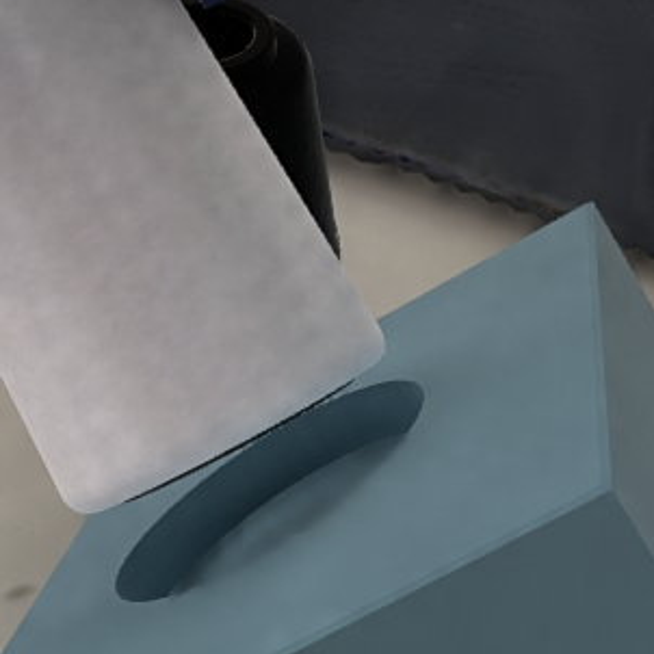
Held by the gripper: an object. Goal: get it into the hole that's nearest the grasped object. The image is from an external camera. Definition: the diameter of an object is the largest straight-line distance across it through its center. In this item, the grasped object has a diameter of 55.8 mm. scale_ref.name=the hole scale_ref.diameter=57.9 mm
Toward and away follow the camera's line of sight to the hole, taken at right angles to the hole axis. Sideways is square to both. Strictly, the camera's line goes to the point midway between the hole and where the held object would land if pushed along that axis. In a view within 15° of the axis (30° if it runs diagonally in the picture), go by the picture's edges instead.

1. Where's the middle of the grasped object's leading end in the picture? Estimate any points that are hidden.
[239, 439]

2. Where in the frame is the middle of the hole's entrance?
[269, 485]

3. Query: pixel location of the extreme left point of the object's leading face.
[86, 520]

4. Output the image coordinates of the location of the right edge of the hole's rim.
[418, 383]

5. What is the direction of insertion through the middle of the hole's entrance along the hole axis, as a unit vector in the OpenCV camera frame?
[0.50, 0.80, 0.33]

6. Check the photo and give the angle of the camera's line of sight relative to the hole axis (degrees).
74.7°

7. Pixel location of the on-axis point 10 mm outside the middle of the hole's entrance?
[234, 434]

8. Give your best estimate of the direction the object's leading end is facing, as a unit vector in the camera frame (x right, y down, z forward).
[0.46, 0.88, 0.15]

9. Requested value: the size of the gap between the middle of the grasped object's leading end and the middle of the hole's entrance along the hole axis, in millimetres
9 mm

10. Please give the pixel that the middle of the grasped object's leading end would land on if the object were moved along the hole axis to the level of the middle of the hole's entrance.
[271, 484]

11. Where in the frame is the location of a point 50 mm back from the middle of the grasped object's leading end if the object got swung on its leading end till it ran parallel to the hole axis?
[50, 168]

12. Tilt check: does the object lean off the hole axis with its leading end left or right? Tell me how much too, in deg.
Left, 5.9°

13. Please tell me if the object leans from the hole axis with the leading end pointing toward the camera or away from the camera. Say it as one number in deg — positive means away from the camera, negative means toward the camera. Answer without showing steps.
-10.0

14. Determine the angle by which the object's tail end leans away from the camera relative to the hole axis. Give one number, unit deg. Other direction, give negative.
+10.0
